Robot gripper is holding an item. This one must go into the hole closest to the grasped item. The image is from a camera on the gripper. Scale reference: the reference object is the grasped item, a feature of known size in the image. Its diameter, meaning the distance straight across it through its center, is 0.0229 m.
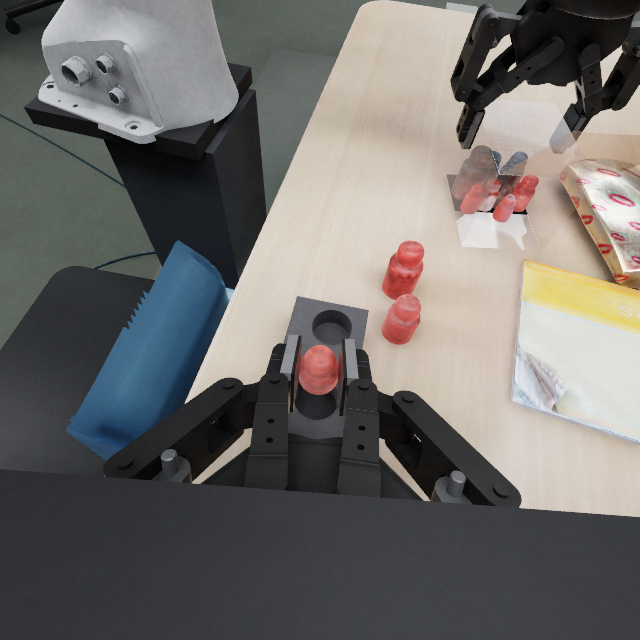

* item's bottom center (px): [318, 375]
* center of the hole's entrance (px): [316, 397]
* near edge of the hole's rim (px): [313, 419]
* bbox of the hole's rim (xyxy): [293, 376, 339, 419]
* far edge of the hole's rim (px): [319, 376]
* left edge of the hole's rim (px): [293, 394]
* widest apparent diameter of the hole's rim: 45 px
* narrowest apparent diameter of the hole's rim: 43 px
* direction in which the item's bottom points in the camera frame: [-0.03, 0.44, 0.90]
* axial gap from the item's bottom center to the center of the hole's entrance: 27.4 mm
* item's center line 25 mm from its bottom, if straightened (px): [320, 356]

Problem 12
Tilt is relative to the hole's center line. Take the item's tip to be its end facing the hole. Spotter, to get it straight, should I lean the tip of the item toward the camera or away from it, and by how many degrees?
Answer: Toward the camera, 5°

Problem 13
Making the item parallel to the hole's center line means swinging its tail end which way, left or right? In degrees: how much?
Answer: 0°

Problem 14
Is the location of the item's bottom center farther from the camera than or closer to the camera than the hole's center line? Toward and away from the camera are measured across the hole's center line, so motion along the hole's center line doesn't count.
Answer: farther

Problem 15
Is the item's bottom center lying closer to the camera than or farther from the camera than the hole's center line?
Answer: farther
